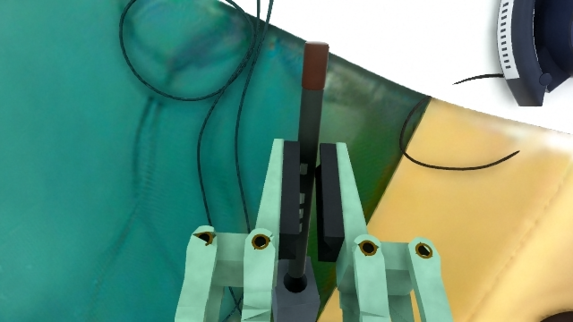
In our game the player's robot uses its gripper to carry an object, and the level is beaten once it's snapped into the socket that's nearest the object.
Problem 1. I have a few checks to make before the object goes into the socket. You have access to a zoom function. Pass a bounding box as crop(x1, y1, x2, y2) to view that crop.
crop(250, 210, 350, 310)
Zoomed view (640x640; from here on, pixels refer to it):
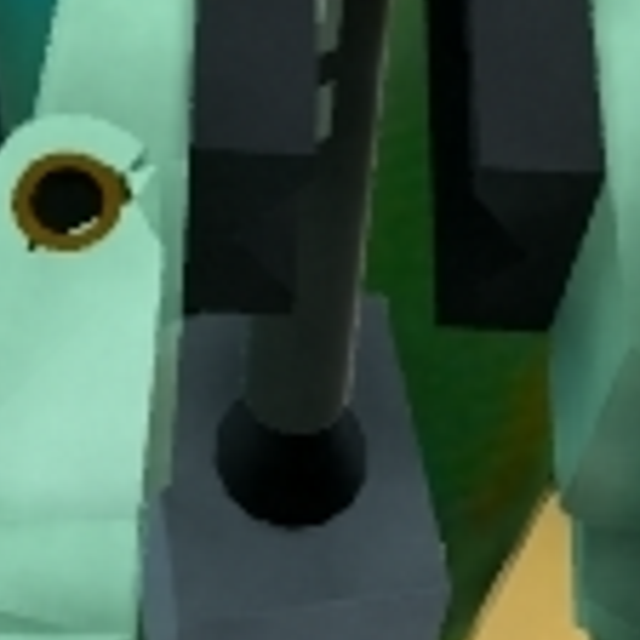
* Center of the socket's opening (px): (291, 452)
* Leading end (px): (294, 400)
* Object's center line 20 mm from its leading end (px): (309, 240)
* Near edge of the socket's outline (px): (280, 528)
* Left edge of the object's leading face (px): (240, 392)
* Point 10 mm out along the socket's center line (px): (298, 403)
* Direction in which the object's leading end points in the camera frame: [-0.05, 0.89, 0.45]
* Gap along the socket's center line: 7 mm
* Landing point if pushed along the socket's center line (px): (289, 437)
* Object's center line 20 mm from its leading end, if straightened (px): (309, 291)

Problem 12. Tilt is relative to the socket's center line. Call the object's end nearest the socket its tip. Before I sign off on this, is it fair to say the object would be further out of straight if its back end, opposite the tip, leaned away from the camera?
Yes

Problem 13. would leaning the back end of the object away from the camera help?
no

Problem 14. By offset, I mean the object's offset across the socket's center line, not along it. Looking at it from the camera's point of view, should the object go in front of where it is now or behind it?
front
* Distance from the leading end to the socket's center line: 2 mm
